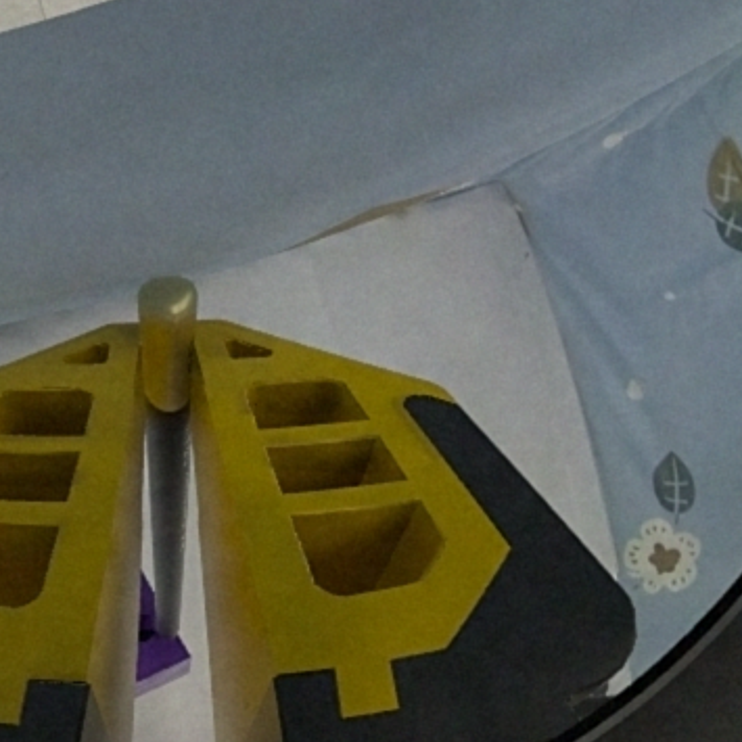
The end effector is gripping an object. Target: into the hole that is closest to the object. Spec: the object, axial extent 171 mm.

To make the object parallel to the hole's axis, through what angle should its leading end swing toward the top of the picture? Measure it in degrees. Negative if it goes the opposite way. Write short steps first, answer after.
Leading end at [168, 629]
50 mm back along its center line: [168, 588]
If it were straight, that would be at [166, 592]
The difference has a component of 4.3 px toward the top of the picture
At about 3.56 px/mm, that's 4.3 / 3.56 = 1.2 mm
Its tail end leans asin(1.2 / 50) = 1° that way, so its leading end points toward the bottom of the picture
So: 1
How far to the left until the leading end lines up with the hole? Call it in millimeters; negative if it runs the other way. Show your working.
Leading end at [168, 629], hole at [141, 627]
Gap along the axis ≈ 4.0 mm
Pushed straight in, it lands at [168, 631]
Its miss has a component of 26.3 px to the right
Scale that way ≈ 3.13 px/mm
Offset = 26.3 / 3.13 = 8.4 mm
So: 8.4
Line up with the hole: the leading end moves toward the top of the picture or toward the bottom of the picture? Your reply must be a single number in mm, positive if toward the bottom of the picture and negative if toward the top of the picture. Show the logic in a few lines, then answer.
Leading end at [168, 629], hole at [141, 627]
Gap along the axis ≈ 4.0 mm
Pushed straight in, it lands at [168, 631]
Its miss has a component of 5.5 px toward the bottom of the picture
Scale that way ≈ 2.83 px/mm
Offset = 5.5 / 2.83 = 1.9 mm
So: -1.9
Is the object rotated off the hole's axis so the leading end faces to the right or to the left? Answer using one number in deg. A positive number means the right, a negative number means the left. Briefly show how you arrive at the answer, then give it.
Leading end at [168, 629]
50 mm back along its center line: [168, 588]
If it were straight, that would be at [166, 592]
The difference has a component of 2.1 px to the right
At about 3.94 px/mm, that's 2.1 / 3.94 = 0.5 mm
Its tail end leans asin(0.5 / 50) = 1° that way, so its leading end points to the left
So: -1
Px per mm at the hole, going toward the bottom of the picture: 2.8
